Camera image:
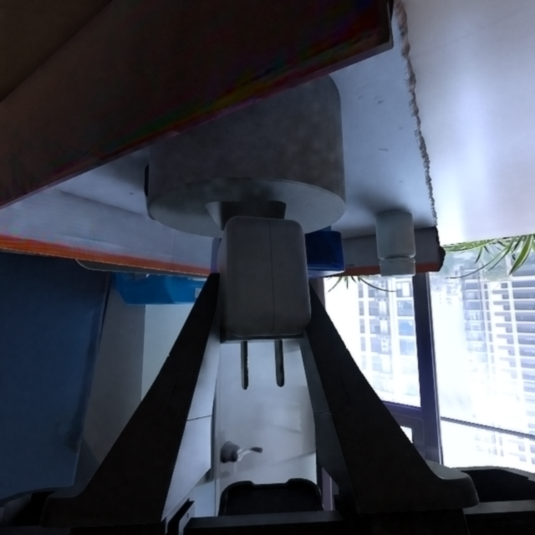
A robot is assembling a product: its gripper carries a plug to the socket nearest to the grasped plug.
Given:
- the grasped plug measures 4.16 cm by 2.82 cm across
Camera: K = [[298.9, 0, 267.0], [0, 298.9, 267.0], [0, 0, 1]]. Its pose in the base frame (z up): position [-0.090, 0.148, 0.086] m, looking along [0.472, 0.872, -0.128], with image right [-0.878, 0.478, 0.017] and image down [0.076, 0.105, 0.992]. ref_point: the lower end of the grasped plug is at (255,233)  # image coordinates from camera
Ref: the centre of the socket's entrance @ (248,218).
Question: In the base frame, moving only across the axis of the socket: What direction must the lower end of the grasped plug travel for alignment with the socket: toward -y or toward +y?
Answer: +y

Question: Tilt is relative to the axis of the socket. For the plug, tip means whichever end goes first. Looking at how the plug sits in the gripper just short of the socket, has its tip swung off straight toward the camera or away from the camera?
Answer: Its tip has swung 9° away from the camera.

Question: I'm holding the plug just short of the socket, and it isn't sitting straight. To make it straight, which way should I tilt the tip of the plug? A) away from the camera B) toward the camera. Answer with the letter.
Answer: B

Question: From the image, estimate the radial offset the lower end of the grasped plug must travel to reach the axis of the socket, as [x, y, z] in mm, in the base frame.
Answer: [6.1, 4.7, 0.0]

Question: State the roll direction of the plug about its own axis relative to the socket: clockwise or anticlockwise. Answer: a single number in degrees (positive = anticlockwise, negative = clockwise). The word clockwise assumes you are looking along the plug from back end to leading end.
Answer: -15

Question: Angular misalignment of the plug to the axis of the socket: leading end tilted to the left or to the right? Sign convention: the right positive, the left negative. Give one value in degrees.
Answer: -1

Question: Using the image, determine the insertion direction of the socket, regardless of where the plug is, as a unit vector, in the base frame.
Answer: [0.00, 0.00, -1.00]

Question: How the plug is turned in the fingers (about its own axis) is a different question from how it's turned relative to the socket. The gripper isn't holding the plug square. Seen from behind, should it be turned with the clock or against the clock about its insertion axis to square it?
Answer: It should be turned against the clock.

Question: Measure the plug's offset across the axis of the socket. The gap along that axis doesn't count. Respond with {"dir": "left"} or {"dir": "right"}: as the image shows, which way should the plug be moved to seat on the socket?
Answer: {"dir": "left"}

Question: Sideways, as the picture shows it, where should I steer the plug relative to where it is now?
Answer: Further left

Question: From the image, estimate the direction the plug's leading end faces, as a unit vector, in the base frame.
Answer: [0.10, 0.12, -0.99]

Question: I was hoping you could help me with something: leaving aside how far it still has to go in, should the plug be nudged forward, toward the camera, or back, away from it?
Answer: back

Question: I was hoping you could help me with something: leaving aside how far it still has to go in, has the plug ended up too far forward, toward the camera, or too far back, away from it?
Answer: forward

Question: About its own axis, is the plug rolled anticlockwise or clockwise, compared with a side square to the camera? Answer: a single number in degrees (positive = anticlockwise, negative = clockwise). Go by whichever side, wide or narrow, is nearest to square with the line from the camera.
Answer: -13
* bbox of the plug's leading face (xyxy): [219, 211, 300, 249]
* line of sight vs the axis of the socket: 73°
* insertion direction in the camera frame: [-0.02, -0.99, 0.13]
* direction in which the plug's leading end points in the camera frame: [-0.04, -0.96, 0.28]

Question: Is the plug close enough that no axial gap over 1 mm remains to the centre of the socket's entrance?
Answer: no
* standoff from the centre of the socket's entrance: 8 mm
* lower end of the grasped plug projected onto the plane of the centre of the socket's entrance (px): (255,213)
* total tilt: 9°
